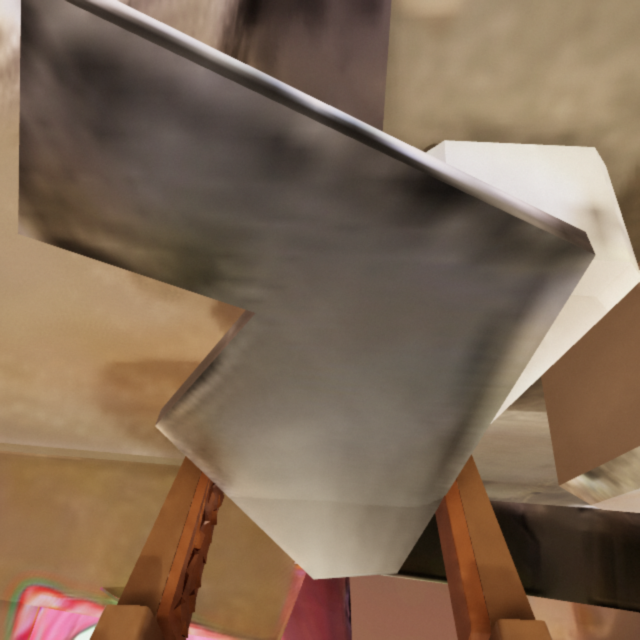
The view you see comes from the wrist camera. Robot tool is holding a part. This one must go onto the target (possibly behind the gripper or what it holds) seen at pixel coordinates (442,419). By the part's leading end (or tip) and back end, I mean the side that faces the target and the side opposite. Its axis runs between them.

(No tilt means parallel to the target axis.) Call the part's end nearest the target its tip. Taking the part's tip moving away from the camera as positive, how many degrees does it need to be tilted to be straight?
-9°
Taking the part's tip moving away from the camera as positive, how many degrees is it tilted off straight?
9°
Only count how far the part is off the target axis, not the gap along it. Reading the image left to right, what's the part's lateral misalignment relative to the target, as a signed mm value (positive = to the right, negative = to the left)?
-31.4 mm
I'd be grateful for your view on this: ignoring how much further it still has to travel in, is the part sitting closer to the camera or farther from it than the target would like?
closer
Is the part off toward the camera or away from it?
toward
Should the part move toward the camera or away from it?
away
